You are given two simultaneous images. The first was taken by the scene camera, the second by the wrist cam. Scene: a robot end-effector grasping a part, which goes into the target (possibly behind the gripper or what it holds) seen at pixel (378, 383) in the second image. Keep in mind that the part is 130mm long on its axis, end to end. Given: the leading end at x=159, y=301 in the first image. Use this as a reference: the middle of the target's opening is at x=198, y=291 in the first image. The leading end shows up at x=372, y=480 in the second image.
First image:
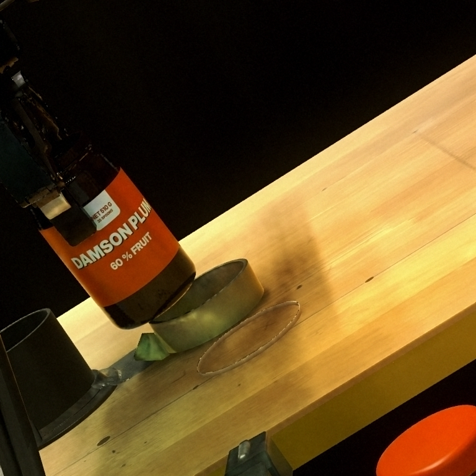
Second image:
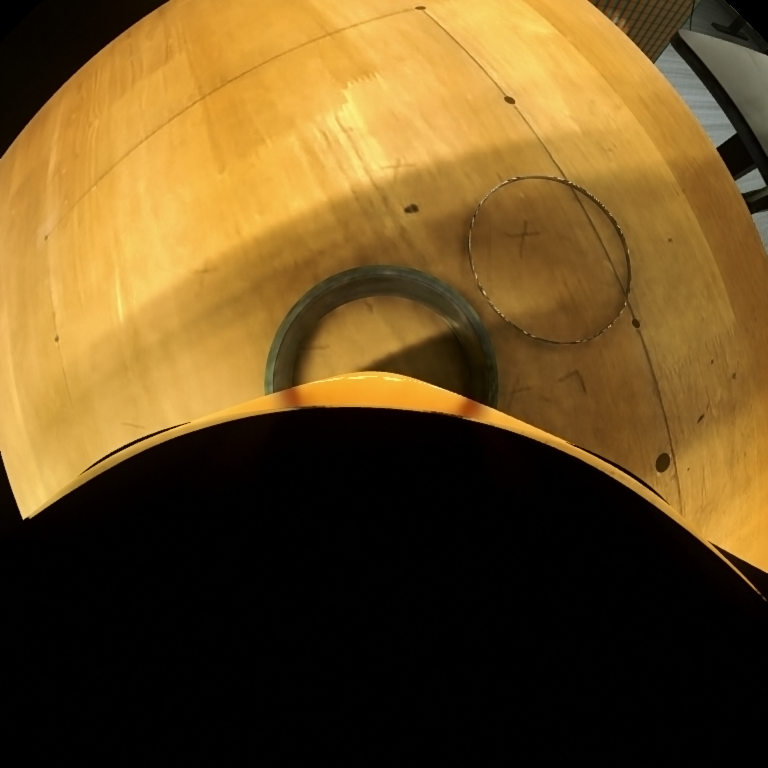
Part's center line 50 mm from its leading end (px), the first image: x=117, y=246
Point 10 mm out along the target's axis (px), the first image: x=190, y=280
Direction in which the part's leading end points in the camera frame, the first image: [0.57, 0.77, 0.28]
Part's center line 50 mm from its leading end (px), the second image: x=369, y=560
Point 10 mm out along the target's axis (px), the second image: x=374, y=384
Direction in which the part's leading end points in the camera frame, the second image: [-0.02, -0.05, 1.00]
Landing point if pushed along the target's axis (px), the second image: x=374, y=475
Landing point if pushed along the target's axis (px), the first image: x=164, y=308
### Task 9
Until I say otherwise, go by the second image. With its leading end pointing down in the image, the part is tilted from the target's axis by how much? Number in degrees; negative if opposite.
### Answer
-1
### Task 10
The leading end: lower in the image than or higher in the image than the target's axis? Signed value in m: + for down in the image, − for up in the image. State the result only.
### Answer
0.0316
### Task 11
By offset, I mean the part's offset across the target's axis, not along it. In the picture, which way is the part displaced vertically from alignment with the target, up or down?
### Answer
Down
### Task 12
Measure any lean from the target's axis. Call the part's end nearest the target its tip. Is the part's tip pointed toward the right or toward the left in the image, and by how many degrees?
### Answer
Toward the left, 6°
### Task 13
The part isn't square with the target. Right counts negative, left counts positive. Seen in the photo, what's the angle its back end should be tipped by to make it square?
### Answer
6°
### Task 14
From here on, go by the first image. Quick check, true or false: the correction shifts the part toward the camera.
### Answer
True
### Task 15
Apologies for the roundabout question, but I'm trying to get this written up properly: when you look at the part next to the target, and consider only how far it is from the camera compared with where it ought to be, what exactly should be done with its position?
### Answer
Move it closer to the camera
